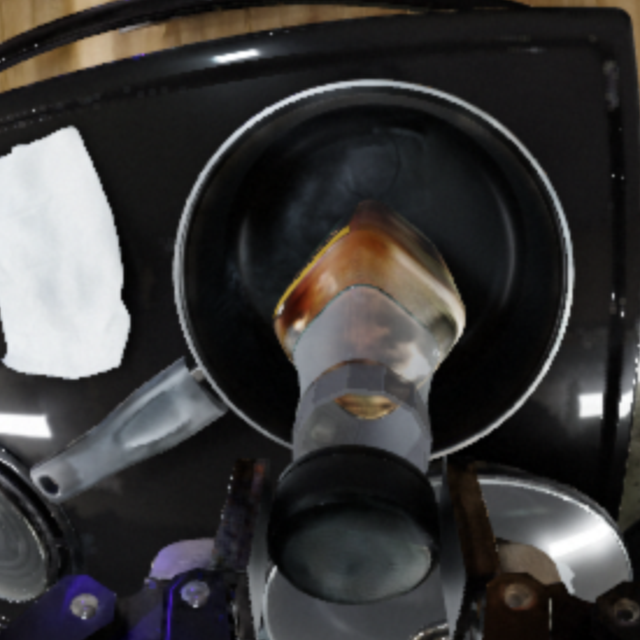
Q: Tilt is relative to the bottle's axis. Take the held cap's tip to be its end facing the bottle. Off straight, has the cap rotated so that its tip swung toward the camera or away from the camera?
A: Toward the camera

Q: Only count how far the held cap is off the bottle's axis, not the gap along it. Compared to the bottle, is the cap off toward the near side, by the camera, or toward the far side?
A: Toward the far side, 12 mm.
